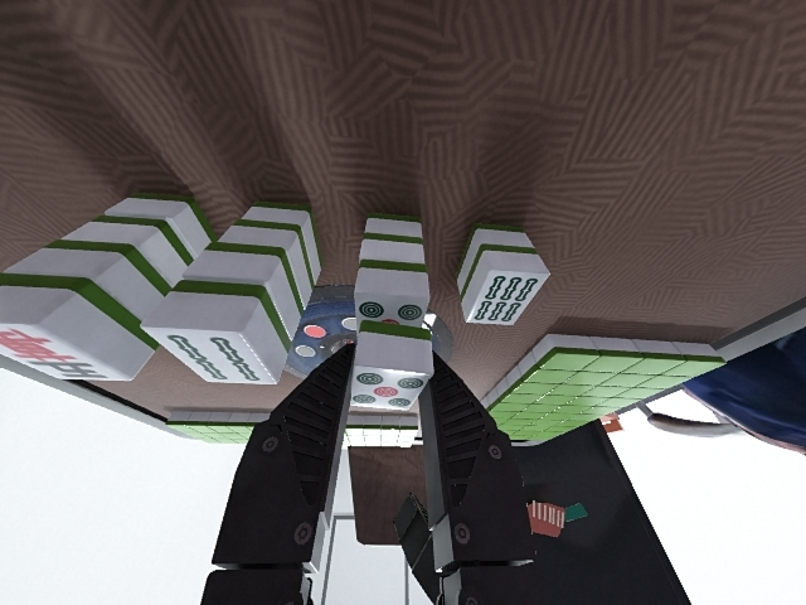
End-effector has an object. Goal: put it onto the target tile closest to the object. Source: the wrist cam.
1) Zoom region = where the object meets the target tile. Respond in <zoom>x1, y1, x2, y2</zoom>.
<zoom>280, 250, 440, 410</zoom>
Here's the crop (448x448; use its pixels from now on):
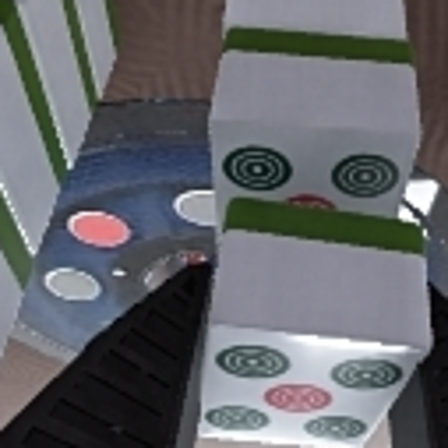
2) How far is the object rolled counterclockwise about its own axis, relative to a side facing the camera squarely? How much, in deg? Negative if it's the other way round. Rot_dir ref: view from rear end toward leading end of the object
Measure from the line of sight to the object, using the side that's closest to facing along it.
-8.3
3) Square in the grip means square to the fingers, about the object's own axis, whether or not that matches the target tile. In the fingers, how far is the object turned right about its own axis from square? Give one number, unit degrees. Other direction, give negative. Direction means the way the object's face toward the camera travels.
5.3
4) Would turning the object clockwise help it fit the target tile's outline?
No.
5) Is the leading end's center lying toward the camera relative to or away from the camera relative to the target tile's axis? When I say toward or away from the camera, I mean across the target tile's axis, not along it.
Away
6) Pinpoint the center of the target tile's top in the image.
(307, 215)
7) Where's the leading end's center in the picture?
(305, 277)
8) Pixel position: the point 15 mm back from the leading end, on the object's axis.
(301, 346)
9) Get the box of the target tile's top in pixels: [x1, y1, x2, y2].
[206, 117, 425, 286]
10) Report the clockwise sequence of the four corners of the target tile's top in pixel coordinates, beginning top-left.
(206, 117), (425, 133), (381, 286), (217, 277)
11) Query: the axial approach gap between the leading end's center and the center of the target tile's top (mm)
4.1 mm
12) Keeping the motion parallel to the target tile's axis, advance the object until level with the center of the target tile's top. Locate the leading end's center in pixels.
(306, 260)
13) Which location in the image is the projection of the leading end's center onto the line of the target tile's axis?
(306, 232)
